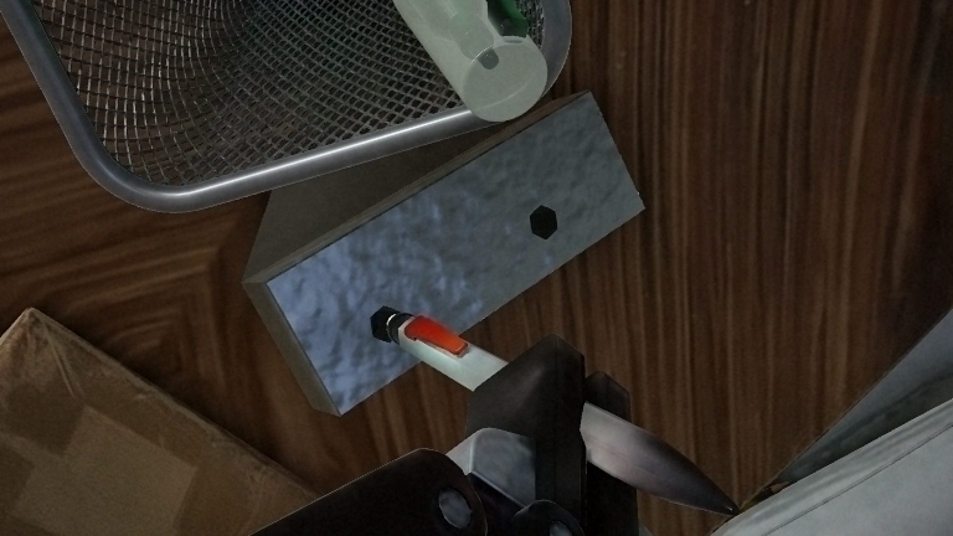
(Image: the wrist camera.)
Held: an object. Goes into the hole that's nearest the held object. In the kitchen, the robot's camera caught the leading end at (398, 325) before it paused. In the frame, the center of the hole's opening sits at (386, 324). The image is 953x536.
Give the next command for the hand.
Tilt the object's tail end 9° up in the image and 5° away from the camera, pivoting on its leading end. Shift the object 0.0016 m away from the camera. Then push it straight in.
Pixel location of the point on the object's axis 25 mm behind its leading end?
(433, 345)
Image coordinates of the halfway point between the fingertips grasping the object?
(550, 389)
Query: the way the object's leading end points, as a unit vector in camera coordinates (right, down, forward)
[-0.38, -0.12, 0.92]
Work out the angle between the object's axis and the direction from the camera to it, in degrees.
21
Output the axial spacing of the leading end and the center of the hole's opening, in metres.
0.0109
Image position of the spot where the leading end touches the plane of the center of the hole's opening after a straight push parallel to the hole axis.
(380, 324)
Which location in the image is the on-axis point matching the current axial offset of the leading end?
(404, 325)
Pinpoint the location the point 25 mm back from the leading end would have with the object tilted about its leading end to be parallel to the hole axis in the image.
(444, 328)
